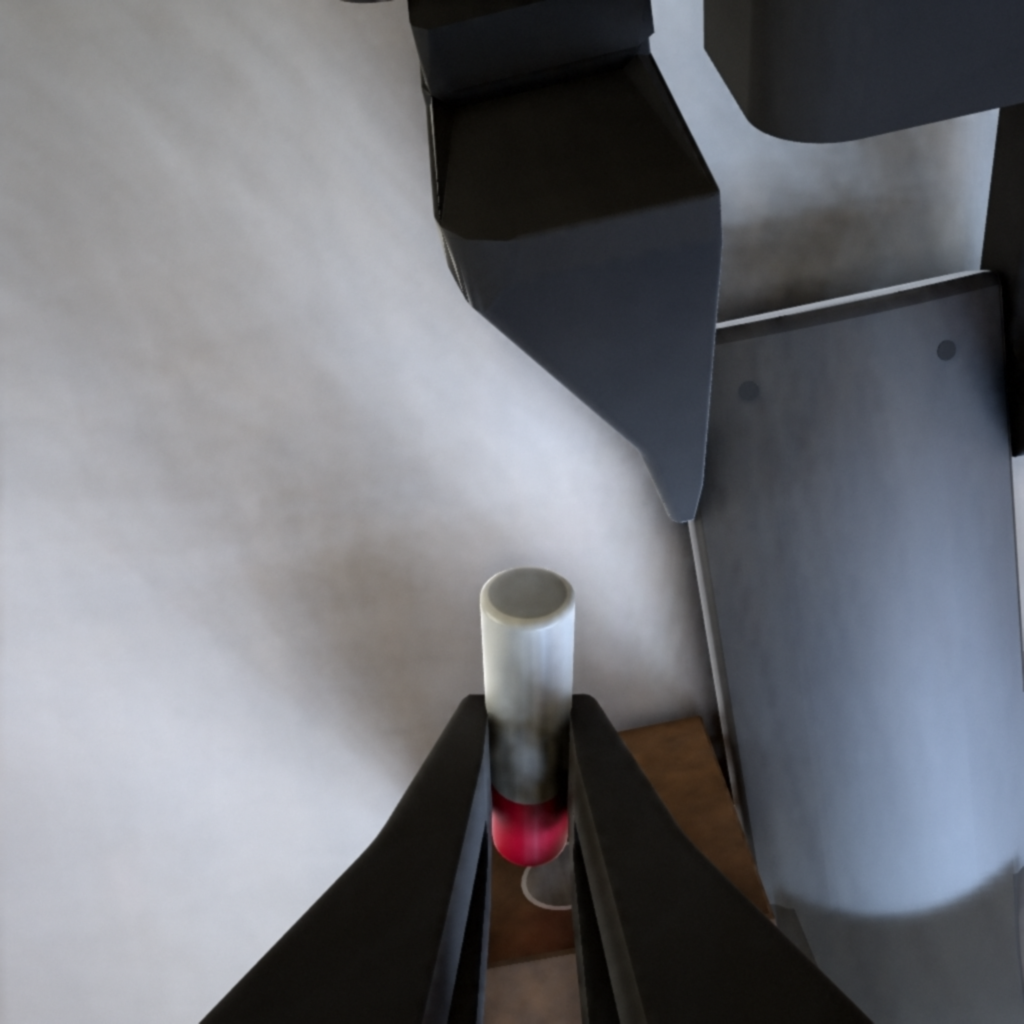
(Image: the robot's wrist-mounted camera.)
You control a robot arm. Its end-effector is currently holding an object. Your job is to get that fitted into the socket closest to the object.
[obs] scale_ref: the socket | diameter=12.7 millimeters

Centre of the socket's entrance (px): [570, 873]
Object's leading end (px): [530, 839]
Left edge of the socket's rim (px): [526, 886]
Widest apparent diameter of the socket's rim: 92 px
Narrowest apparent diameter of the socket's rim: 59 px
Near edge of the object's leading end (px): [536, 872]
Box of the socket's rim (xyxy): [526, 843, 615, 906]
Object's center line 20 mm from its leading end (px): [529, 742]
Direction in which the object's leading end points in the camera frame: [0.02, 0.82, 0.56]
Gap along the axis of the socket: 6.5 mm
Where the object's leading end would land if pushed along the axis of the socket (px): [541, 878]
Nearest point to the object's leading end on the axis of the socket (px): [559, 833]
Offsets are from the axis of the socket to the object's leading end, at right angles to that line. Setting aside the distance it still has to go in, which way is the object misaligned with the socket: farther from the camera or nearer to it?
Farther
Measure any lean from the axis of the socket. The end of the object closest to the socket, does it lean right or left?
It leans left.
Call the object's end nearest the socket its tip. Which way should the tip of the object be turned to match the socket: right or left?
Right
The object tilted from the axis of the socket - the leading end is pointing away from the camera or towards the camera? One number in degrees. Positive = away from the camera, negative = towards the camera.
+23
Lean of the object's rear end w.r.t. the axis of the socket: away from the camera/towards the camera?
Towards
